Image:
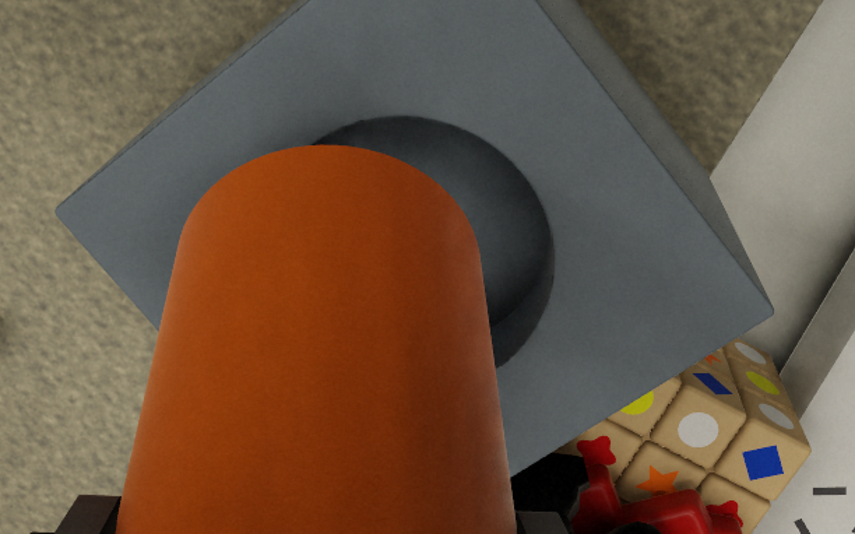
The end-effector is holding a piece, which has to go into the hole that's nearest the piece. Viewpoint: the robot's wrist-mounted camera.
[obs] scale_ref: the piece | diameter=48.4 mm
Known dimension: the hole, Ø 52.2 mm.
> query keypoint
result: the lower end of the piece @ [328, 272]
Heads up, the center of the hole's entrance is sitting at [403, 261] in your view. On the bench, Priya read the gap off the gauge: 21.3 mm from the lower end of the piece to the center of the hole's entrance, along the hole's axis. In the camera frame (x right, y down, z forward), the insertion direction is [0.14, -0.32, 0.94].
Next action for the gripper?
Swing the piece's rear end 11 degrees left and 12 degrees toward the camera, pivoting on its leading end. Move the piece 11.3 mm right and 2.8 mm away from the camera. Then slide it straight in.
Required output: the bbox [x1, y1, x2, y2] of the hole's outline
[258, 118, 553, 393]
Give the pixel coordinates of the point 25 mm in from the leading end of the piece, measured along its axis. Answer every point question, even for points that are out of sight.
[323, 378]
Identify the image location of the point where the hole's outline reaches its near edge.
[448, 123]
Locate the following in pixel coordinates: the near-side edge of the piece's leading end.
[372, 147]
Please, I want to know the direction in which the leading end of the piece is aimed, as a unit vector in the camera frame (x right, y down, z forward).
[0.02, -0.55, 0.84]
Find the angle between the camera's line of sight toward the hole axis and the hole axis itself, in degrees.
22
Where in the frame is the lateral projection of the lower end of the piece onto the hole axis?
[391, 309]
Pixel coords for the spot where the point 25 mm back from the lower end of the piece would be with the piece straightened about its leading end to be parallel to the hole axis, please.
[301, 339]
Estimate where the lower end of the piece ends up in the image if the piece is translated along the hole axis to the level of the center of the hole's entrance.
[346, 227]
